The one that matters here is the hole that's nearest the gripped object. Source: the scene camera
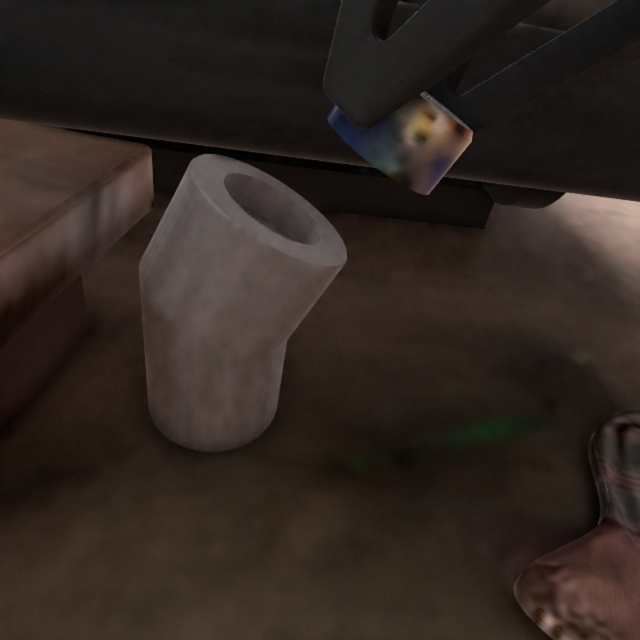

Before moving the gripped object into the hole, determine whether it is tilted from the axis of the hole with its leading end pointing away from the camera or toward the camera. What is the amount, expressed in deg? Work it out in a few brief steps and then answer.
If it were straight, the gripped object would be seen about 82° from end-on
It's seen about 80° from end-on
Its back end leans 82 - 80 = 2° toward the camera, so its leading end points away from the camera
=> 2° away
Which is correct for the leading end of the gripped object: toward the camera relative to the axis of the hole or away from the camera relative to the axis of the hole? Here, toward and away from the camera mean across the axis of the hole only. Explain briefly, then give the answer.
Leading end at (379, 154), hole at (274, 208)
Gap along the axis ≈ 29.3 mm
Pushed straight in, it lands at (312, 249)
Its miss has a component of 12.7 px toward the camera
Scale that way ≈ 1.27 px/mm
Offset = 12.7 / 1.27 = 10.0 mm
=> Toward
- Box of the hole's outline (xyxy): [224, 173, 321, 244]
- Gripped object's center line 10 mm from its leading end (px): (406, 117)
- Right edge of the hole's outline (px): (321, 240)
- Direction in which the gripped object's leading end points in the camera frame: [-0.55, 0.69, 0.48]
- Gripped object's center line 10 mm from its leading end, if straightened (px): (406, 116)
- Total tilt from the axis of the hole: 2°
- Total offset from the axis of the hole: 17.6 mm
